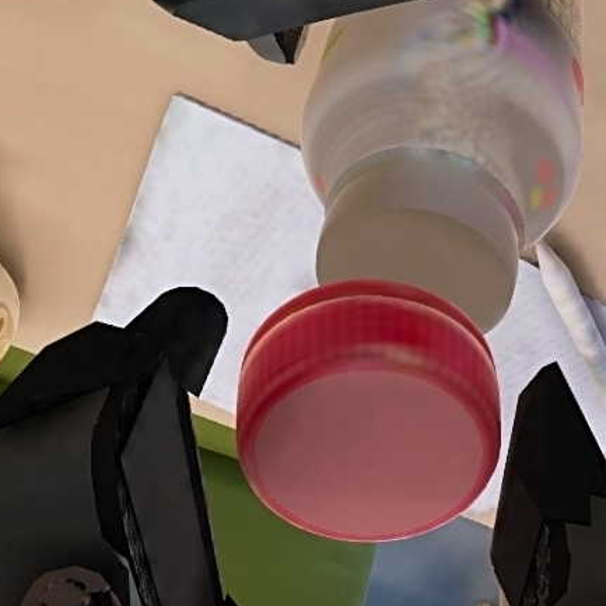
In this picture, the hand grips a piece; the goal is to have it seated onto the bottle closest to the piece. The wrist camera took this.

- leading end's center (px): [368, 385]

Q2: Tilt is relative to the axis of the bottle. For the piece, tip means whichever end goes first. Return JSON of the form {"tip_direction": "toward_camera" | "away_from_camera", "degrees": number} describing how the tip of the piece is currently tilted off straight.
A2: {"tip_direction": "away_from_camera", "degrees": 15}

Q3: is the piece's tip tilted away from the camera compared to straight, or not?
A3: yes
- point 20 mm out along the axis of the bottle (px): [395, 365]
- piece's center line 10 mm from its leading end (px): [368, 426]
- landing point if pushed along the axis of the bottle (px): [396, 260]
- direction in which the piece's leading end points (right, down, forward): [0.02, -0.72, 0.69]

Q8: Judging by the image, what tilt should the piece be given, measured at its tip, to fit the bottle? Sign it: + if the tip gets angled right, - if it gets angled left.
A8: 8°
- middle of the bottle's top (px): [413, 283]

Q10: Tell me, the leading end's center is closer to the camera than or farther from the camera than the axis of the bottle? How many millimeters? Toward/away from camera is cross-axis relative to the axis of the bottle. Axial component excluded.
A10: 5 mm closer

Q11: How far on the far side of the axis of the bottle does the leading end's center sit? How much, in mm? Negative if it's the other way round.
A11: -5
